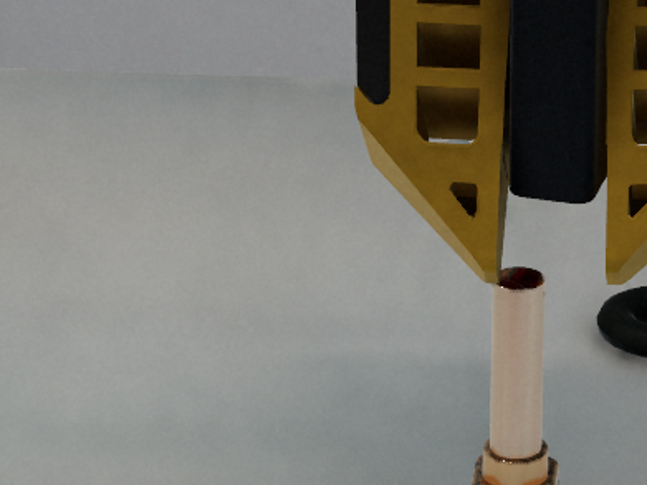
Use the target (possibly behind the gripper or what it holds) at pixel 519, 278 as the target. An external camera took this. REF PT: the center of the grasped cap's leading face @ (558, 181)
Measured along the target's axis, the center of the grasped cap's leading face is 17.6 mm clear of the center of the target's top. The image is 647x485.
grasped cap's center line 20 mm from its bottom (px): (560, 75)
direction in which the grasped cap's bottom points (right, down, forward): [0.00, 0.87, 0.48]
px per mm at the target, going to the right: 5.8
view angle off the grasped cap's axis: 63.1°
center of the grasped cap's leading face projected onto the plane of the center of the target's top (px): (556, 273)
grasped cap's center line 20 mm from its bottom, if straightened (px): (561, 74)
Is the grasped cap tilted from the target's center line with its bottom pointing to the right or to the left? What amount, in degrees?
right, 0.7°
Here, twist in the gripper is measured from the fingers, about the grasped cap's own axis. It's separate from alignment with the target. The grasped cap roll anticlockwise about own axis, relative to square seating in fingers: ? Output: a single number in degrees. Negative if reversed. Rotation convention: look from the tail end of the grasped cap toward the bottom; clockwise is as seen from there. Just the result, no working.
-11.2
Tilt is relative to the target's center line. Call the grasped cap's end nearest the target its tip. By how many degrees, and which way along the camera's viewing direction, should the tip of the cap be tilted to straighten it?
1.7° toward the camera
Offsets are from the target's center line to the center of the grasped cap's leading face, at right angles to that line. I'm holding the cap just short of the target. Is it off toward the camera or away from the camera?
It's off away from the camera.
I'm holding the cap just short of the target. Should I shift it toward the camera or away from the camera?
I should shift it toward the camera.
